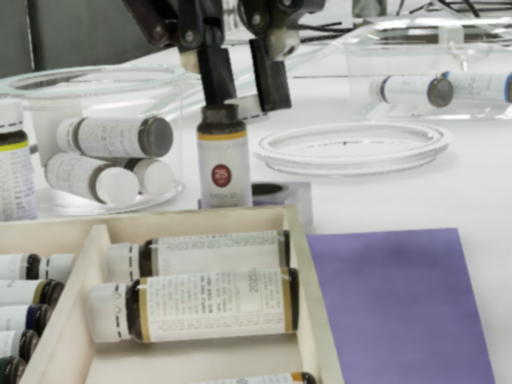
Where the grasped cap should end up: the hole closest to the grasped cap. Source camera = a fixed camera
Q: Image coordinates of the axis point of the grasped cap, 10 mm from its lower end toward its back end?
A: (246, 103)
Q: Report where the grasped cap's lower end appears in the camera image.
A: (250, 123)
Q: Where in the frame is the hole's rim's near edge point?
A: (259, 195)
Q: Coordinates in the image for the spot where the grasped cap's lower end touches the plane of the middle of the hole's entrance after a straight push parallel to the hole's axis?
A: (254, 190)
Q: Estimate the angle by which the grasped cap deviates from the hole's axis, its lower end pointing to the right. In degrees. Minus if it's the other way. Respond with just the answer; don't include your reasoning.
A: +8
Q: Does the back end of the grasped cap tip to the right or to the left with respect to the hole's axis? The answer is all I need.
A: left
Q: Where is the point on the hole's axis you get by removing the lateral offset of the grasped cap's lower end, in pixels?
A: (254, 122)
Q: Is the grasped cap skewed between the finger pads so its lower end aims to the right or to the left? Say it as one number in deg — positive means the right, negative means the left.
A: -1
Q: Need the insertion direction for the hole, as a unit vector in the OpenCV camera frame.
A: [0.06, 0.97, 0.23]
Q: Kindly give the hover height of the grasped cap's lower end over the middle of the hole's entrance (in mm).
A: 34.6
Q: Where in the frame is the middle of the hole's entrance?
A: (258, 189)
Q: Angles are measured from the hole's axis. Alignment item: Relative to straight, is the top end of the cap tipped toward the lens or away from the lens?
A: The top end is tipped 7° away from the lens.
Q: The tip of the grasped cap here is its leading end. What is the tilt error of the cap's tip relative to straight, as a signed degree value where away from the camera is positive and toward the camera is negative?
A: -7°
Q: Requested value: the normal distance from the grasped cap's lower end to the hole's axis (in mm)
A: 2.6
